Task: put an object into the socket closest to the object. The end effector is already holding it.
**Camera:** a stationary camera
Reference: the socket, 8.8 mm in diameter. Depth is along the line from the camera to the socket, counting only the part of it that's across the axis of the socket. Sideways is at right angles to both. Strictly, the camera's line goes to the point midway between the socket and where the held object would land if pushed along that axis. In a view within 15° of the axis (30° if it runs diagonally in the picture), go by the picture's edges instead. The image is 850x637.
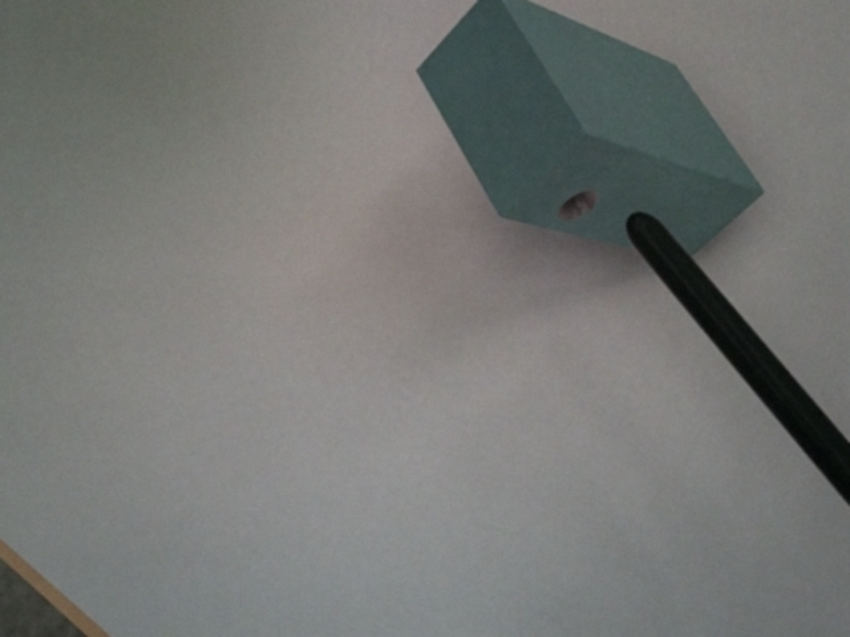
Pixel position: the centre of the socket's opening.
(577, 205)
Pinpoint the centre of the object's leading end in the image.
(631, 215)
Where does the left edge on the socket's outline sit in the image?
(559, 216)
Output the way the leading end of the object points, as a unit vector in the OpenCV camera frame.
[-0.49, -0.71, 0.51]
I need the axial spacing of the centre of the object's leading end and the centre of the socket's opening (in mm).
11.3 mm
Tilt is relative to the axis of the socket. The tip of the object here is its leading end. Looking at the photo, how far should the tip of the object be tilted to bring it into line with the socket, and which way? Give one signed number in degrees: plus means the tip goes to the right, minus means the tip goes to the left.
6.6°
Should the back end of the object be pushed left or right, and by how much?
Left, 6.6°
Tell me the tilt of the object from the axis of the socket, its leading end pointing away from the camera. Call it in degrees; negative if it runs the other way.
1.9
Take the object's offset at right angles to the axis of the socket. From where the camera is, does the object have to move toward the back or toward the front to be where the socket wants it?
back
